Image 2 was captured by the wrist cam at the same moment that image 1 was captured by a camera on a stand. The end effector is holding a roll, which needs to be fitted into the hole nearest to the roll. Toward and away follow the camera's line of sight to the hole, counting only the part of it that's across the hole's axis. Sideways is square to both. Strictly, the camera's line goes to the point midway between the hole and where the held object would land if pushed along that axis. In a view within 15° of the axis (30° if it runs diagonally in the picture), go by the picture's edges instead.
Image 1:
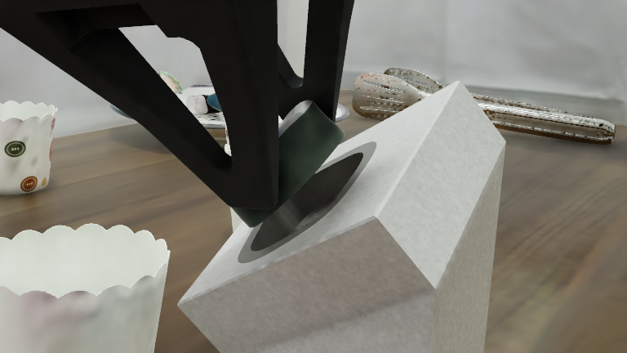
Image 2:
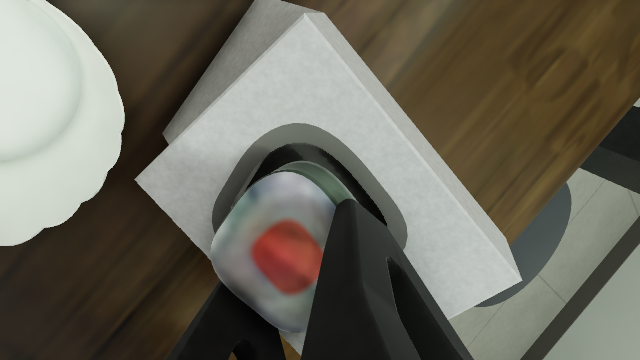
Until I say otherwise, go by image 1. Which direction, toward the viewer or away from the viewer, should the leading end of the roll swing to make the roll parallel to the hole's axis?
away

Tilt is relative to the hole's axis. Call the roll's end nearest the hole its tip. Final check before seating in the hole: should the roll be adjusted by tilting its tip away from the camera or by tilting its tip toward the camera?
It should be adjusted by tilting its tip 7° away from the camera.

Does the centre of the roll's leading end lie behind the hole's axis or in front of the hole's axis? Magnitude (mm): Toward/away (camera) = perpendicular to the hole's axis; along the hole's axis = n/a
in front, 0.9 mm

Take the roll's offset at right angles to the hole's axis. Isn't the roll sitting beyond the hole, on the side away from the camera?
No

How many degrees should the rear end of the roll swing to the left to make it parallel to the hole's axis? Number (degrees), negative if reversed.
-5

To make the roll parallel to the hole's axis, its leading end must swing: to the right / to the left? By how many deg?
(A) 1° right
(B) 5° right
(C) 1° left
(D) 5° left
D

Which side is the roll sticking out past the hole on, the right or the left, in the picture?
right

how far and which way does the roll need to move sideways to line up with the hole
1.8 mm left

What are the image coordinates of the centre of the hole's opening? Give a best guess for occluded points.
(305, 200)

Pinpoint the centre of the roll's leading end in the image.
(298, 181)

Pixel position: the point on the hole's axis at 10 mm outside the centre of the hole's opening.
(283, 173)

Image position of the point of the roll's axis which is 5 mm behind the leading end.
(285, 169)

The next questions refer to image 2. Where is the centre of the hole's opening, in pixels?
(305, 222)

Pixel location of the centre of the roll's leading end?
(306, 236)

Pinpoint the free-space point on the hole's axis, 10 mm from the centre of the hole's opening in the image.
(295, 241)

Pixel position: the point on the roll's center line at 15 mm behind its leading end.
(285, 260)

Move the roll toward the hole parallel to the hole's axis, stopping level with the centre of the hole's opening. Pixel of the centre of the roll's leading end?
(311, 226)

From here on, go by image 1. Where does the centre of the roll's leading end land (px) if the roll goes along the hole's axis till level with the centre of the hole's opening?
(310, 196)
